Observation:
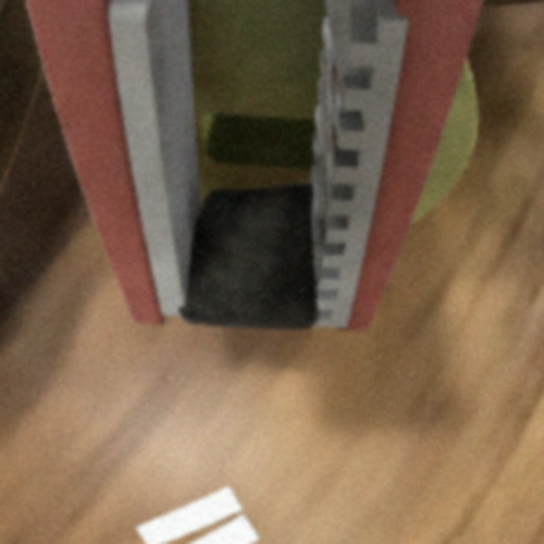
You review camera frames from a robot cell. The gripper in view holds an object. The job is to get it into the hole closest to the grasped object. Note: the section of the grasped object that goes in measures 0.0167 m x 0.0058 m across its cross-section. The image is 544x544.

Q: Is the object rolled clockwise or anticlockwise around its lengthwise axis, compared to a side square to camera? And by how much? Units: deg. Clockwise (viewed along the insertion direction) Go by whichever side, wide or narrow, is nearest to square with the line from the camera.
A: Anticlockwise, 14°
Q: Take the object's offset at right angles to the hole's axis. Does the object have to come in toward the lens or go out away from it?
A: in
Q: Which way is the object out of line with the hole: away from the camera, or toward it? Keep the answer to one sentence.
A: It is out of line away from the camera.
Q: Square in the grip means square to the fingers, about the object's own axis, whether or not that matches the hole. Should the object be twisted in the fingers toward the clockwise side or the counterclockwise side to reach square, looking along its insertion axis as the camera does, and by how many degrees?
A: the clockwise side, 9 degrees
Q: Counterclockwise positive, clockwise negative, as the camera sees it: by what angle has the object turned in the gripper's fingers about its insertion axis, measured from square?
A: 9°
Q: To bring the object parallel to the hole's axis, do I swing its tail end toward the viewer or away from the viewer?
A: Away
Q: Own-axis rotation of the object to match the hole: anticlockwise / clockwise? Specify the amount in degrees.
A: Clockwise, 8°
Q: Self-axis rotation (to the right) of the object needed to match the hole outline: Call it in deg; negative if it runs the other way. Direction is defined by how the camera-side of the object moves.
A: 8
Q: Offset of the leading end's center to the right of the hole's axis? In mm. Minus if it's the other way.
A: -0.5
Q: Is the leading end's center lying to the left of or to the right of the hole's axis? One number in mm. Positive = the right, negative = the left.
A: -0.5
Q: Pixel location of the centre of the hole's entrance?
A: (273, 143)
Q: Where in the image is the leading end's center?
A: (261, 192)
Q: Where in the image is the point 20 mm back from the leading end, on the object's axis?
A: (243, 312)
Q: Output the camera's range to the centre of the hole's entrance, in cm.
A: 8.2 cm
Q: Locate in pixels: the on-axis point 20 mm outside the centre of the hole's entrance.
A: (256, 256)
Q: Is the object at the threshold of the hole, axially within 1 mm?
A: No
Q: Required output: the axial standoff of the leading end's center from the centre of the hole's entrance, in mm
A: 8.2 mm
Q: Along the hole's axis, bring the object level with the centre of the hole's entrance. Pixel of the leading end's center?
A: (268, 150)
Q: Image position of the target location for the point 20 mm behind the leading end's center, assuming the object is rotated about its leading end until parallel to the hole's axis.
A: (242, 320)
